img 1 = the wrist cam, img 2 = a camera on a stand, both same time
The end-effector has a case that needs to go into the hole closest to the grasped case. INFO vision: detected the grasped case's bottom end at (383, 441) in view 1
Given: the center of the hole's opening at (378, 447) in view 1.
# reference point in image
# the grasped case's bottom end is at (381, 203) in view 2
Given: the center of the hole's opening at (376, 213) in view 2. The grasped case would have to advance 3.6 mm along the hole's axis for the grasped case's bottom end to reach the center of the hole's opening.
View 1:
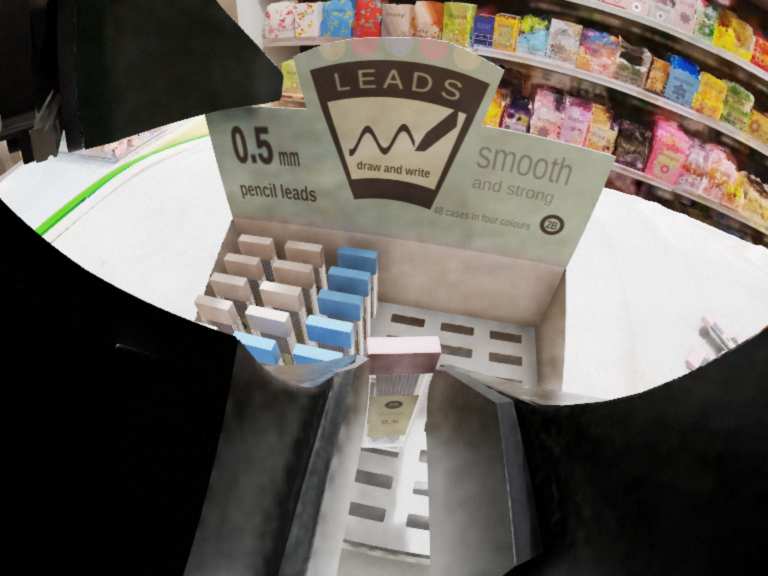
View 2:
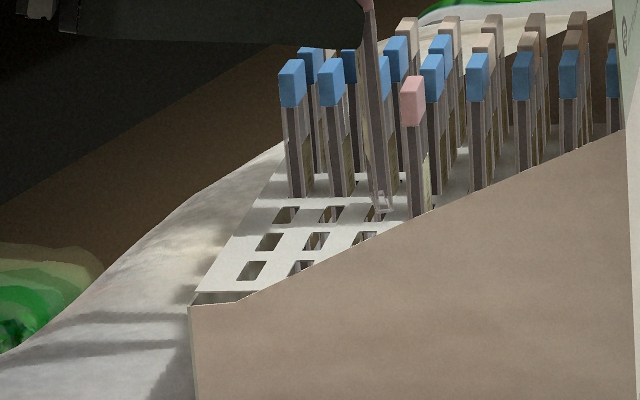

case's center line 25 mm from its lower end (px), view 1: (388, 419)
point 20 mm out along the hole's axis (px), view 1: (378, 430)
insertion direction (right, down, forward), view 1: [-0.02, 0.69, 0.72]
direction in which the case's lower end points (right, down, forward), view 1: [-0.07, 0.67, 0.74]
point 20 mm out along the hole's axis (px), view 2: (372, 149)
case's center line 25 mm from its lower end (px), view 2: (373, 125)
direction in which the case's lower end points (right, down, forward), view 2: [0.10, 0.94, 0.34]
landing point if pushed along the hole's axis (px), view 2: (382, 214)
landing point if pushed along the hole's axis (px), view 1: (382, 444)
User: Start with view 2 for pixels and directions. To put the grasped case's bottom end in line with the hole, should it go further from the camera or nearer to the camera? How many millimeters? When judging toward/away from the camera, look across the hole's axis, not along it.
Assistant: further, 1.8 mm
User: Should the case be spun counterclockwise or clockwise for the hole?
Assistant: Clockwise
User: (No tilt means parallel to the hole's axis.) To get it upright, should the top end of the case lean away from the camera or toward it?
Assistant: away
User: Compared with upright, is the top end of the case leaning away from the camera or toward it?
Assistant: toward
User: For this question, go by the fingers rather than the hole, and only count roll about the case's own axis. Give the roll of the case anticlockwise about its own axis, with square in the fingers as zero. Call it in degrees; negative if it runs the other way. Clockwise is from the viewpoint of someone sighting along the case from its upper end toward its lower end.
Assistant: 9.4
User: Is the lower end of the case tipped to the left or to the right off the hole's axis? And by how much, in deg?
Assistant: right, 1.3°
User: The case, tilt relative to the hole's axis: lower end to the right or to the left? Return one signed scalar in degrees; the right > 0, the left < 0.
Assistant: 1.3
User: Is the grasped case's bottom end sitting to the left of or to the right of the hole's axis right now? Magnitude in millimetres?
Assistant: right, 1.6 mm
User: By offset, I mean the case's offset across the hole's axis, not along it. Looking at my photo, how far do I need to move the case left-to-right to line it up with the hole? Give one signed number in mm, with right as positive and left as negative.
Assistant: -1.6 mm
